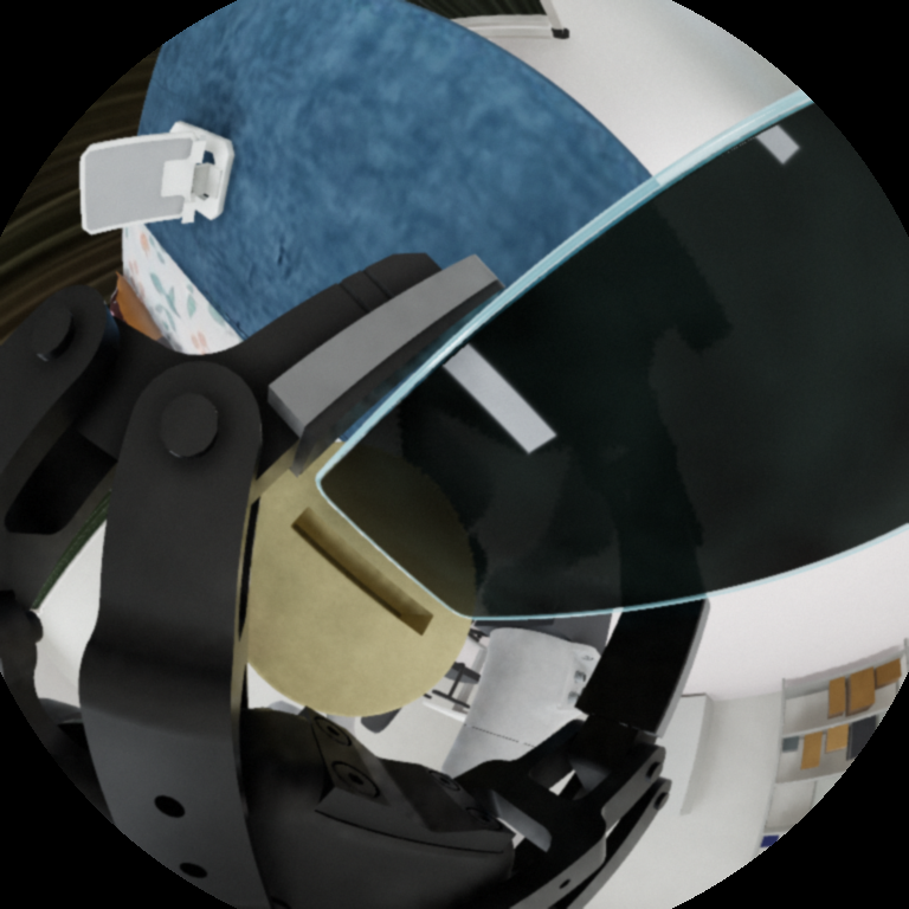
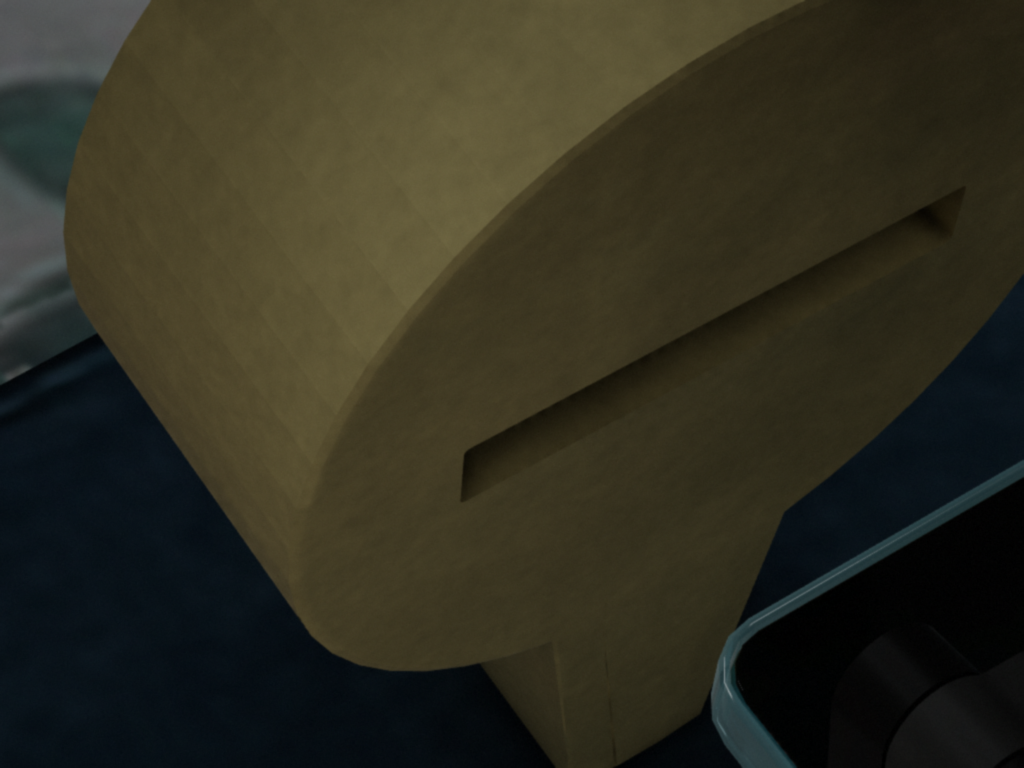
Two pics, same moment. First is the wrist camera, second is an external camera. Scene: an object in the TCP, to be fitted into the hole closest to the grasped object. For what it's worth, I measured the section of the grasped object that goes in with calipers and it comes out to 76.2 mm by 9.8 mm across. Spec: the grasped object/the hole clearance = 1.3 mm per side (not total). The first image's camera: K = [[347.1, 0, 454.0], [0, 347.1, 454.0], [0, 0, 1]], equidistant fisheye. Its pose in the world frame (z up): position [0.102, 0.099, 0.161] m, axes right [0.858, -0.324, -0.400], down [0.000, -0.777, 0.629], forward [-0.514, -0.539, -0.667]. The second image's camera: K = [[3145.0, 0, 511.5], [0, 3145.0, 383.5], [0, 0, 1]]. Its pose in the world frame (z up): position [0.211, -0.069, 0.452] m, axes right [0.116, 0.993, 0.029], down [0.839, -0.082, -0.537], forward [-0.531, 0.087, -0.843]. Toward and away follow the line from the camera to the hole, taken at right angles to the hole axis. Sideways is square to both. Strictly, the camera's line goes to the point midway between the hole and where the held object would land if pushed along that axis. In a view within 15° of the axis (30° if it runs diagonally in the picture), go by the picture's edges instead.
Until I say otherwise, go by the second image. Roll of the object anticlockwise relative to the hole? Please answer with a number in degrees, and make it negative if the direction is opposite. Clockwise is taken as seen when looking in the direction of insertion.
-1

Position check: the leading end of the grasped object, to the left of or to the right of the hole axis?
right

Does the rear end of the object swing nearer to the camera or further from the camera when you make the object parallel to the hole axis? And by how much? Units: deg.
further, 1 degree

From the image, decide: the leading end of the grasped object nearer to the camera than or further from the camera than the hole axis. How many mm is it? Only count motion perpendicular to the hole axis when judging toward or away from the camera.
further, 6.6 mm

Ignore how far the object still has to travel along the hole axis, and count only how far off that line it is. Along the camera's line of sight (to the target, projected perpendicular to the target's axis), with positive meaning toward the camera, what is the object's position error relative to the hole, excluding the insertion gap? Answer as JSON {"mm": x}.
{"mm": -6.6}

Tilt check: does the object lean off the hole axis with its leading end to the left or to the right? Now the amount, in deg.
left, 1 degree
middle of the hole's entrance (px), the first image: [366, 576]
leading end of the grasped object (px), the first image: [396, 549]
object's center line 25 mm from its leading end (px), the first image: [436, 538]
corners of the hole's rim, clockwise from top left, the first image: [308, 505], [433, 615], [422, 636], [290, 526]
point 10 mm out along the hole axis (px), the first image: [376, 575]
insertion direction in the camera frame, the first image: [-0.62, 0.35, 0.70]
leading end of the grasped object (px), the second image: [929, 528]
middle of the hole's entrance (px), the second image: [718, 340]
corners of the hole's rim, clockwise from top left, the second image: [464, 451], [967, 184], [951, 239], [460, 504]
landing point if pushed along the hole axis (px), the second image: [763, 330]
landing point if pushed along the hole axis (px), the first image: [357, 559]
